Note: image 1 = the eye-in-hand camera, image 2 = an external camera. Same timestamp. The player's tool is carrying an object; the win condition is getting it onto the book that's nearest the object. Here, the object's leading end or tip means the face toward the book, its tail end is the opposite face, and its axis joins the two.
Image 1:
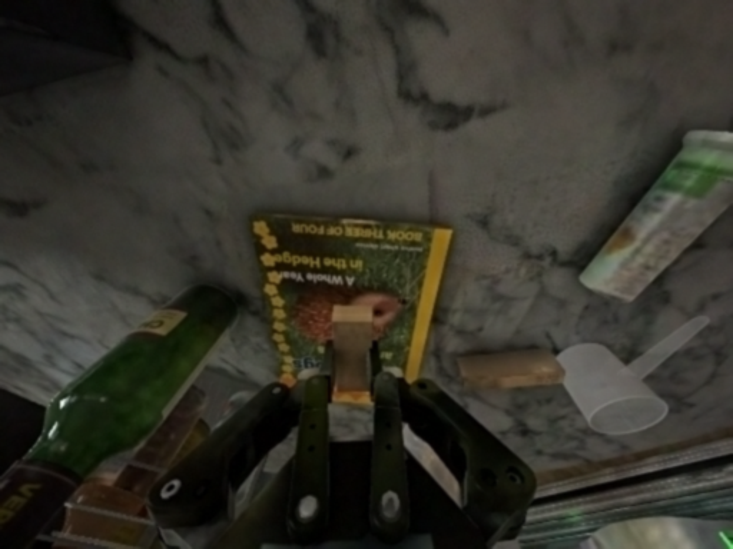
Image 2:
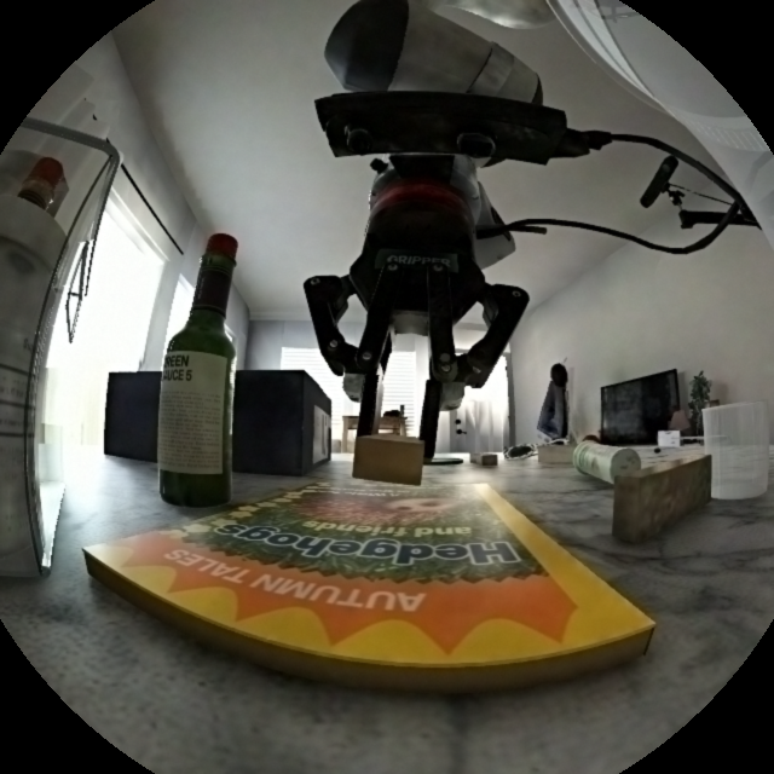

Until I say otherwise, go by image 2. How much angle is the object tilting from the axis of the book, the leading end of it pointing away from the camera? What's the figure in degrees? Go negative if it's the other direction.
2.4
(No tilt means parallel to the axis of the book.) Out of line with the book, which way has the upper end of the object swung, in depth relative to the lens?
Toward the lens
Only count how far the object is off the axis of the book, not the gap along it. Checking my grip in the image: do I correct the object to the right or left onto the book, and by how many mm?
Left, 7.8 mm
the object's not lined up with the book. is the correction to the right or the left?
to the left
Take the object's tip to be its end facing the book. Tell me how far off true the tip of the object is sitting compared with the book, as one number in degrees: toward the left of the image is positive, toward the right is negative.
5.7°
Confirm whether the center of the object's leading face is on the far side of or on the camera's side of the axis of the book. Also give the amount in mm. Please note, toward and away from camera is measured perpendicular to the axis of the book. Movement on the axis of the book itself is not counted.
far side, 10.2 mm
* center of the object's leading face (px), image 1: [353, 343]
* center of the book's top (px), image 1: [348, 334]
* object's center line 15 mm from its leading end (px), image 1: [353, 360]
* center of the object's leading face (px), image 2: [395, 469]
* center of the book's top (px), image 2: [378, 515]
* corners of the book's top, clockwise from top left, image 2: [81, 548], [318, 481], [488, 483], [657, 623]
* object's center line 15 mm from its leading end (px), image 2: [398, 438]
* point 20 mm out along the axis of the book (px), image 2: [378, 472]
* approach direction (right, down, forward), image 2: [0.00, 0.99, -0.16]
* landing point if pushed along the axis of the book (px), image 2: [395, 510]
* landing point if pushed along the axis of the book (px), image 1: [356, 324]
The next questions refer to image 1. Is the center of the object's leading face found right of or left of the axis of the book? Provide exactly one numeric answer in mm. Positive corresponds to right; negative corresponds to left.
5.0
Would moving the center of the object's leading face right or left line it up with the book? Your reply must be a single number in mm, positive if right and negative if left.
-5.0
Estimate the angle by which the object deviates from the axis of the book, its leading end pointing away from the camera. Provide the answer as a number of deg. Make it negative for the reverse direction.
-1.0
